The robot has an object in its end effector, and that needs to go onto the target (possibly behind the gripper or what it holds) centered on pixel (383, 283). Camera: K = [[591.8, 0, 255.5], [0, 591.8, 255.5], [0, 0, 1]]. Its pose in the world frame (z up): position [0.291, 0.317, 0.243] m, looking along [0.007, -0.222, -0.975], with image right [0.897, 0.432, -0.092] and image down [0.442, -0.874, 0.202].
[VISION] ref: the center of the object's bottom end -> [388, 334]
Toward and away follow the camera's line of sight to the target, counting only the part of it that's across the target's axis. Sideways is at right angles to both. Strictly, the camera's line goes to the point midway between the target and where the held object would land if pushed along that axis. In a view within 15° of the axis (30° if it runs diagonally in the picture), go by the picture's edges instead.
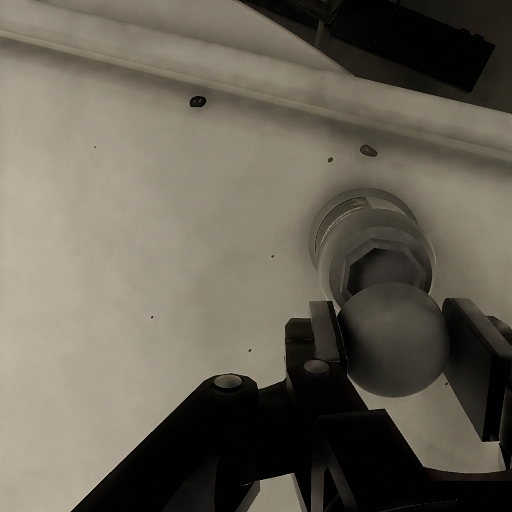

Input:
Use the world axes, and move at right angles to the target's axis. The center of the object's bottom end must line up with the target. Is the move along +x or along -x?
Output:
-x
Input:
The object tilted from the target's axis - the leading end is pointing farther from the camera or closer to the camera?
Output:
closer
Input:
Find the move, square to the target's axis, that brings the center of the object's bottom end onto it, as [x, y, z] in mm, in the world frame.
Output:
[-5.8, 10.3, 0.0]
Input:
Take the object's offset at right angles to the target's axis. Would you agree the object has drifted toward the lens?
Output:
No
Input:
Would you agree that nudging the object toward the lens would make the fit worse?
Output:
No
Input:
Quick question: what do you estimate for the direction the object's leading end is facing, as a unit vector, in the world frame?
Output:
[-0.12, 0.08, -0.99]
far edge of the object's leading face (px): [407, 379]
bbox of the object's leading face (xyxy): [333, 282, 445, 383]
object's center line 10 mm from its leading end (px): [396, 351]
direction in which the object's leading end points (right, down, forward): [0.02, -0.32, 0.95]
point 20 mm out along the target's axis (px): [392, 303]
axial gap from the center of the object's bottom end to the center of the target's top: 11 mm
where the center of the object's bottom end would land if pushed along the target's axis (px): [384, 322]
